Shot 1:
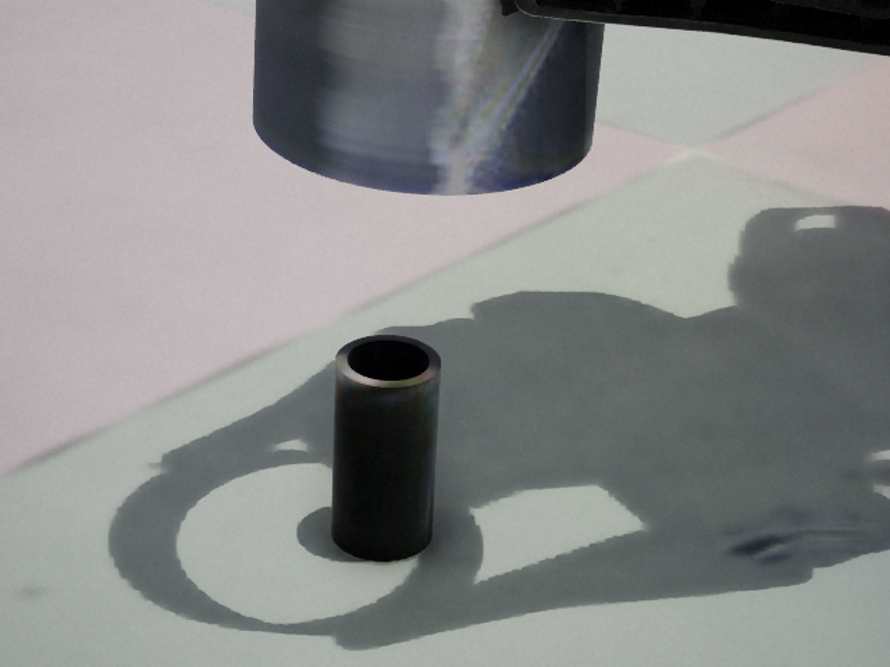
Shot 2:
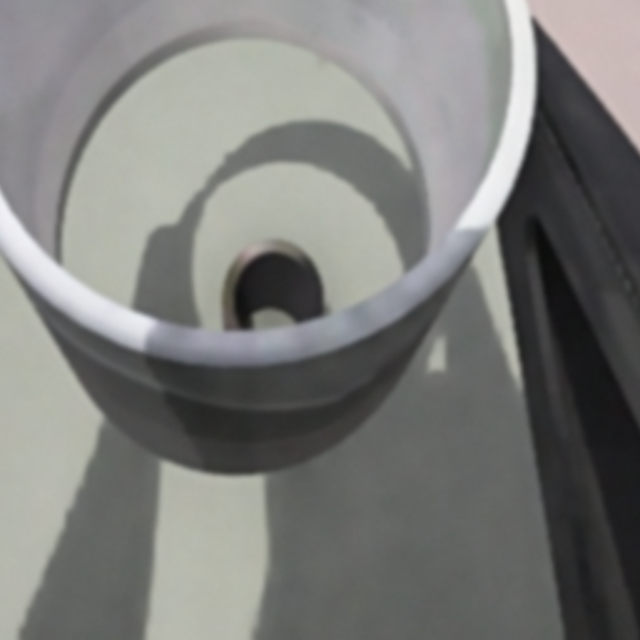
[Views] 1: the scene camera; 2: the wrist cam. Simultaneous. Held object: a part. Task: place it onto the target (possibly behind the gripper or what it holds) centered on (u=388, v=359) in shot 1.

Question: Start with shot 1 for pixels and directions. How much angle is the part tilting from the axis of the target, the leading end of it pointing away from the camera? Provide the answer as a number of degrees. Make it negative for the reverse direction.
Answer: -1

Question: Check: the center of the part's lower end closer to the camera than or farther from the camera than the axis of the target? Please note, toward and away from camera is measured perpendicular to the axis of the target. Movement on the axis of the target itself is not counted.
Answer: closer

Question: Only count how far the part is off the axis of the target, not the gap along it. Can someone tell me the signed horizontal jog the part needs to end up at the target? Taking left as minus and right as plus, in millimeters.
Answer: -4 mm

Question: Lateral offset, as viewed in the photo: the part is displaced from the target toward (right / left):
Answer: Right

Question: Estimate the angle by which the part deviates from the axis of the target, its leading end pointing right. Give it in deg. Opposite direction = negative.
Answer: -1

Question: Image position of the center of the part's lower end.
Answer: (423, 125)

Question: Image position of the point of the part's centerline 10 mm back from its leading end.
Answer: (427, 66)

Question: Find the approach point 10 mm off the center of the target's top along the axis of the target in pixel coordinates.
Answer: (390, 307)

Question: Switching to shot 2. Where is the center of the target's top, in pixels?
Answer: (273, 296)

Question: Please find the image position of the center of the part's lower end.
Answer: (245, 213)

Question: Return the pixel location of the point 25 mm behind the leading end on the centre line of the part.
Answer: (245, 143)

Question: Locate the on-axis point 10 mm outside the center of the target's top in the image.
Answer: (274, 278)

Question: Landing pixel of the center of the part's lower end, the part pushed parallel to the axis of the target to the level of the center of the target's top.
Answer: (245, 308)

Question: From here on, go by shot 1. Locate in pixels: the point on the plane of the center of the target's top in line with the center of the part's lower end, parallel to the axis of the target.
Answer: (411, 369)
